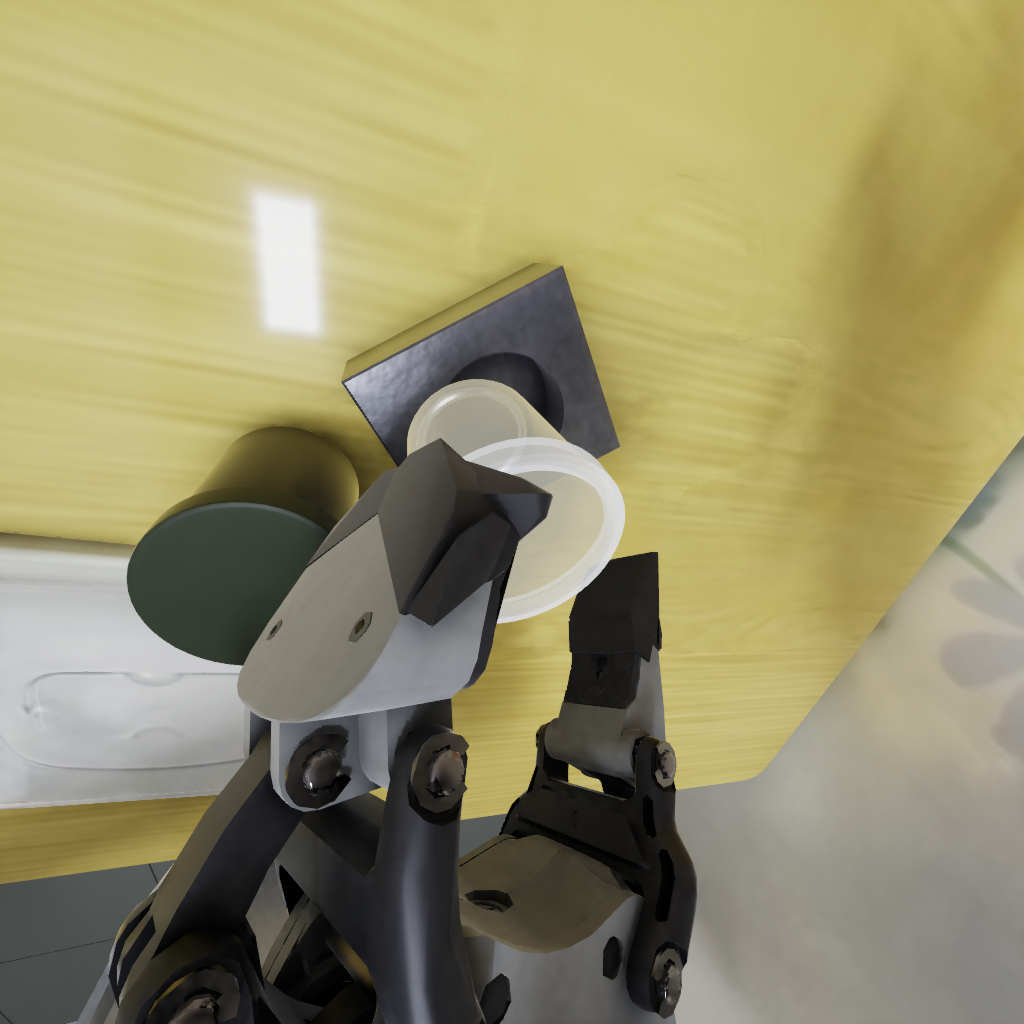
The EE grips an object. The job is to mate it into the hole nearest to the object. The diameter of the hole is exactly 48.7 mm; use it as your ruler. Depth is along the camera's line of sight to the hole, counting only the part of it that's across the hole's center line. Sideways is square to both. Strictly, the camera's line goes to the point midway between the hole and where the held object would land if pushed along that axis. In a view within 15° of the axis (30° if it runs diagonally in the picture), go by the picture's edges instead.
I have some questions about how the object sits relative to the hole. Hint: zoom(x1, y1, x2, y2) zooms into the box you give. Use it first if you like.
zoom(180, 220, 560, 600)
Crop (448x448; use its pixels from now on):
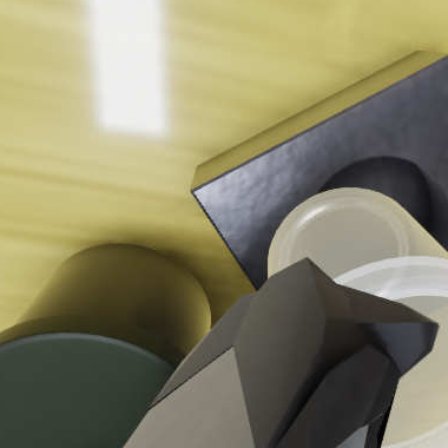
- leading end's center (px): (344, 256)
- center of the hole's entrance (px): (380, 235)
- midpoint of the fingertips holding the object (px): (428, 338)
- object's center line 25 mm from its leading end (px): (365, 305)
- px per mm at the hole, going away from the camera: 2.9
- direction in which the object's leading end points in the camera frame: [-0.29, -0.62, 0.73]
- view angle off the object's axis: 33 degrees
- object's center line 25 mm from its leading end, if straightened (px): (361, 291)
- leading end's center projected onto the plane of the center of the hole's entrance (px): (336, 240)
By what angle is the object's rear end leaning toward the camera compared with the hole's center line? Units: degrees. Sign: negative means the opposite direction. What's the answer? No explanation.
-10
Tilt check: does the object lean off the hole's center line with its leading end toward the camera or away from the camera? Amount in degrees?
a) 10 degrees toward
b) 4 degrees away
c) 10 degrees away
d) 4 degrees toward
a
